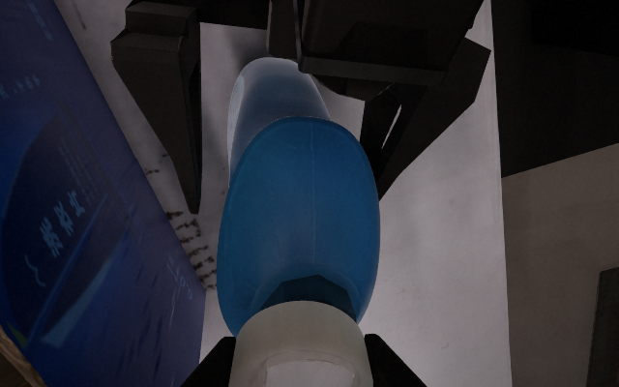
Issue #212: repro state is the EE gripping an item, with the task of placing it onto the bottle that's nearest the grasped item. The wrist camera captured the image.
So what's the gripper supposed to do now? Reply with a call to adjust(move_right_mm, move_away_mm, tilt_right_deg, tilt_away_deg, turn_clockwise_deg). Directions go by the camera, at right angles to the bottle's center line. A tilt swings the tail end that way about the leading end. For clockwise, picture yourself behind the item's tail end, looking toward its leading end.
adjust(3.6, 5.4, 6, -1, 0)
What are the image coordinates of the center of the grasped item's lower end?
[300, 351]
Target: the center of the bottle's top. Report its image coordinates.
[312, 339]
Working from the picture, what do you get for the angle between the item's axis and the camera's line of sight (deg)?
47
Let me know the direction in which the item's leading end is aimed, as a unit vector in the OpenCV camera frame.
[-0.04, -0.45, 0.89]
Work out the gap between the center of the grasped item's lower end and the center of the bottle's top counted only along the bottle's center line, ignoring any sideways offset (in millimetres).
8.4
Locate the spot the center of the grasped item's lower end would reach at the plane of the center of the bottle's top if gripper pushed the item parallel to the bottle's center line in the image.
[296, 327]
